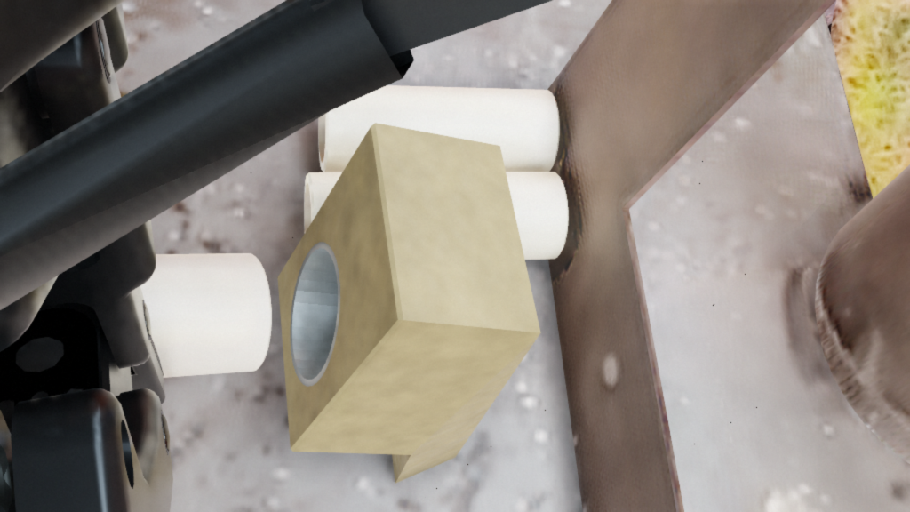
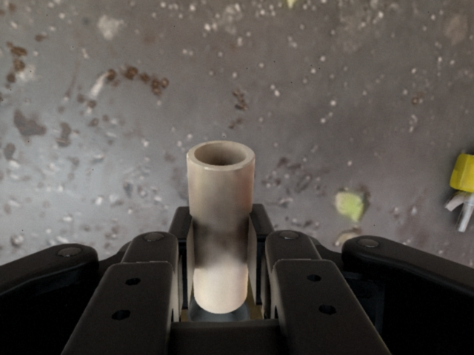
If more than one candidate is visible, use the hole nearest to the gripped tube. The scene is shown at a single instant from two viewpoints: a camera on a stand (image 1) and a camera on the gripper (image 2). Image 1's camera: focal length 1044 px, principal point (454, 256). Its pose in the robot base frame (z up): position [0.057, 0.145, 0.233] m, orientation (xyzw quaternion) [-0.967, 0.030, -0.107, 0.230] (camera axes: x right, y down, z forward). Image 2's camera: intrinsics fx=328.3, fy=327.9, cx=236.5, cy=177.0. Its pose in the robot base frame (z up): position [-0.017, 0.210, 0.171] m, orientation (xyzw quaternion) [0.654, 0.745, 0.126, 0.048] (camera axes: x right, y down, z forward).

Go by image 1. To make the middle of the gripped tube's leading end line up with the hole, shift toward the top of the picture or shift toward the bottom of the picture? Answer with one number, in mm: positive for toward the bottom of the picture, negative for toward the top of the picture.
-1
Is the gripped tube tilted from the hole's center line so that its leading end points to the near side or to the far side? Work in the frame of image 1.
Far side
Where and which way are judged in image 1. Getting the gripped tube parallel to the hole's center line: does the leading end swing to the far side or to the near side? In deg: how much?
Near side, 3 deg
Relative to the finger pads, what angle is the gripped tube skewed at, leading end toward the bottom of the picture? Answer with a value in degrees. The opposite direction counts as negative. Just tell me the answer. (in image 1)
0
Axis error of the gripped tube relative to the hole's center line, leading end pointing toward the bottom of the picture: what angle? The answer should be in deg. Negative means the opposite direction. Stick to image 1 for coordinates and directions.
-7
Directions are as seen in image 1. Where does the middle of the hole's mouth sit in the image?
(313, 313)
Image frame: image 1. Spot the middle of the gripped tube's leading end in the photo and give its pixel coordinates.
(252, 312)
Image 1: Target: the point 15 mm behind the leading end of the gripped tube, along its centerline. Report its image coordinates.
(172, 315)
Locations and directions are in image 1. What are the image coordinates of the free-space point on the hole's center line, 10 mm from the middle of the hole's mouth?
(263, 309)
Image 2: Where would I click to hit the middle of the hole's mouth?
(218, 311)
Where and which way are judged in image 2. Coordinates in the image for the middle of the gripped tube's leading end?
(220, 291)
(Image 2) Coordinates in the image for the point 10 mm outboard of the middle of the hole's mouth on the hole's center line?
(221, 295)
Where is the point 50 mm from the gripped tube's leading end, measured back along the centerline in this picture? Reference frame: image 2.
(220, 190)
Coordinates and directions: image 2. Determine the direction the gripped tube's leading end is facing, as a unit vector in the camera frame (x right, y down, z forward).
[-0.03, 0.87, 0.49]
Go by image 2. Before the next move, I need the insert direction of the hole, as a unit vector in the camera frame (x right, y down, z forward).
[-0.16, 0.86, 0.49]
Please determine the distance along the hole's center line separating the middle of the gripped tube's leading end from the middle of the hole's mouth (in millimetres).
12 mm
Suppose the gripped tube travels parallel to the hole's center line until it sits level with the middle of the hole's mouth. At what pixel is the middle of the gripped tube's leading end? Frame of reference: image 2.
(216, 311)
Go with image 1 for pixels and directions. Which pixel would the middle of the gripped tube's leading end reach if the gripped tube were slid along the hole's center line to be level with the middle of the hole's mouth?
(314, 317)
